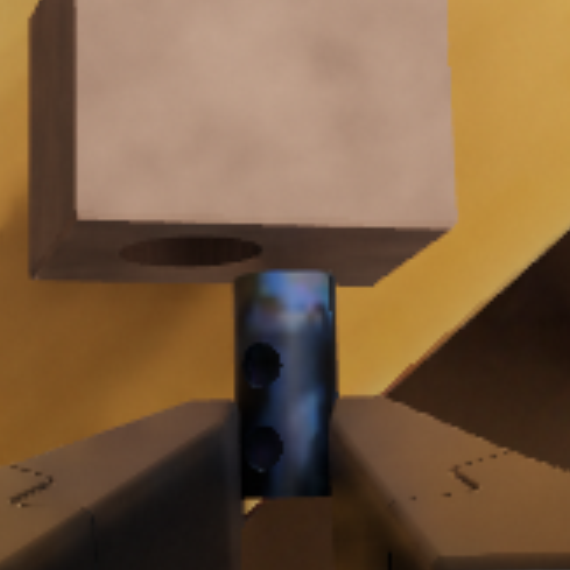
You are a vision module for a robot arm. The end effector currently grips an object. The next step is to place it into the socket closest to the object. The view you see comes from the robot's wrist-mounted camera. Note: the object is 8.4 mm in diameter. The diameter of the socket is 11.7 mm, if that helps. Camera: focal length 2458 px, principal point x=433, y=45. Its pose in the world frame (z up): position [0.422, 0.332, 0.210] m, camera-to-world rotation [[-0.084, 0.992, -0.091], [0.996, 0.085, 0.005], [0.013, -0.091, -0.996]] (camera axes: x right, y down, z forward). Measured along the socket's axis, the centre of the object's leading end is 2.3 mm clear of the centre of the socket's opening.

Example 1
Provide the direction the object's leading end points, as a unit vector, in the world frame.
[-0.99, -0.12, -0.09]
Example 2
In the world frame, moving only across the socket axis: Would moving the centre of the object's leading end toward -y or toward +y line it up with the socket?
-y
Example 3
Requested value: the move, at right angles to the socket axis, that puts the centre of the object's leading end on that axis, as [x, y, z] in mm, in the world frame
[1.1, -7.6, -0.4]
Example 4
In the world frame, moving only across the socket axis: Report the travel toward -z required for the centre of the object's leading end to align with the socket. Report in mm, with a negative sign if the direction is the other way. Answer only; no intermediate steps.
0
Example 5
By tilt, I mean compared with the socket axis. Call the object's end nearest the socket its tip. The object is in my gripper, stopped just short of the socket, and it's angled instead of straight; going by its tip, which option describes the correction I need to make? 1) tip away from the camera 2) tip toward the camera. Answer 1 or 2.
1
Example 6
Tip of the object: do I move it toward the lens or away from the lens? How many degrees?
Away from the lens, 7°
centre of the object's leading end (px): x=284, y=274
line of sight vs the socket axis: 78 degrees
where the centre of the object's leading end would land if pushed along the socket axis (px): x=283, y=246
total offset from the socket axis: 8 mm
